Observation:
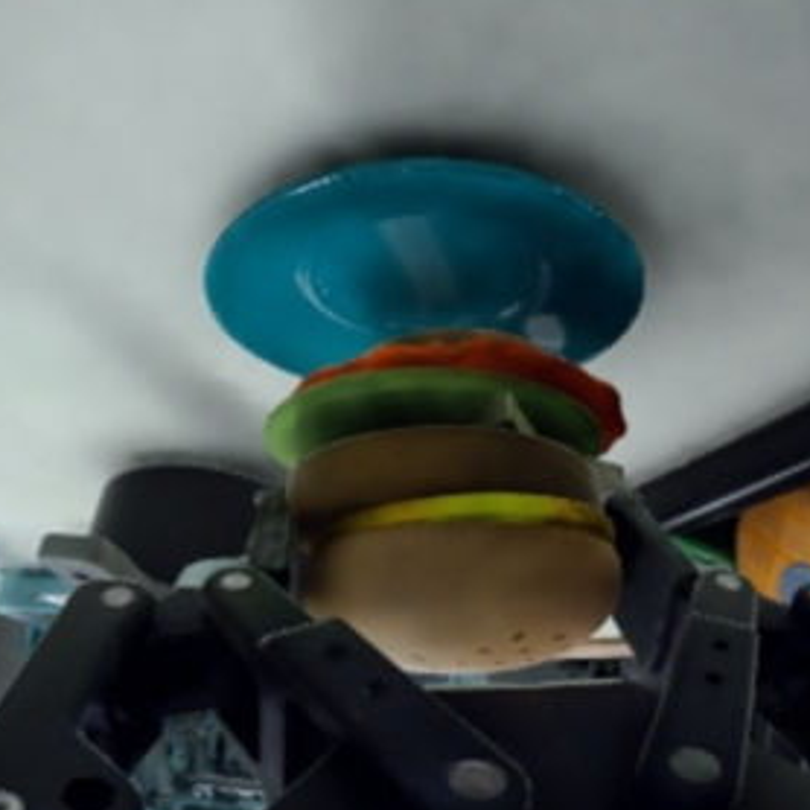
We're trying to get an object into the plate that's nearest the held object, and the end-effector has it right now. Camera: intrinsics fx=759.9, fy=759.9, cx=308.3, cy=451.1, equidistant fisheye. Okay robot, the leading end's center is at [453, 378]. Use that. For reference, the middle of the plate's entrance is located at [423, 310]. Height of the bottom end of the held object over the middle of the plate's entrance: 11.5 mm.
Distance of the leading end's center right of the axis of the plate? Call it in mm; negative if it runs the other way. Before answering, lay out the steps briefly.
Leading end at [453, 378], plate at [423, 310]
Gap along the axis ≈ 11.5 mm
Pushed straight in, it lands at [452, 335]
Its miss has a component of 28.4 px right
Scale that way ≈ 4.29 px/mm
Offset = 28.4 / 4.29 = 6.6 mm
Final answer: +6.6
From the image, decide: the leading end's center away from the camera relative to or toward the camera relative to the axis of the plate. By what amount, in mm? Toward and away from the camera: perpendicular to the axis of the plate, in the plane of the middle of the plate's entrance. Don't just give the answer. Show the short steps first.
Leading end at [453, 378], plate at [423, 310]
Gap along the axis ≈ 11.5 mm
Pushed straight in, it lands at [452, 335]
Its miss has a component of 24.8 px away from the camera
Scale that way ≈ 2.1 px/mm
Offset = 24.8 / 2.1 = 11.8 mm
Final answer: 11.8 mm away
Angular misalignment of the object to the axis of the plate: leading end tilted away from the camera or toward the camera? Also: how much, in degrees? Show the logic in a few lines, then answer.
If it were straight, the object would be seen about 65° from end-on
It's seen about 63° from end-on
Its tail end leans 65 - 63 = 2° toward the camera, so its leading end points away from the camera
Final answer: 2° away
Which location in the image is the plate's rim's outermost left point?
[221, 315]
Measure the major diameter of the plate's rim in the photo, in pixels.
418
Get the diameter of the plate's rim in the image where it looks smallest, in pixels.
218
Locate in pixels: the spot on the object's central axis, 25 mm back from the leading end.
[456, 480]
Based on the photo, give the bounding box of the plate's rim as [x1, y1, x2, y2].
[215, 176, 632, 394]
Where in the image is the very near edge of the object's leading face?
[454, 322]
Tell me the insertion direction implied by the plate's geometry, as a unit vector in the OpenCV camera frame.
[0.06, -0.94, 0.33]
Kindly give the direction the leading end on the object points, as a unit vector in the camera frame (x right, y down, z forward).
[0.04, -0.93, 0.37]
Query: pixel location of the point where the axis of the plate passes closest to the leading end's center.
[423, 355]
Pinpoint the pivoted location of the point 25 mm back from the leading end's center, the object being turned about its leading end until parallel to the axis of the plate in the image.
[453, 481]
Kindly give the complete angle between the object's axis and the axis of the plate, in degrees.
3
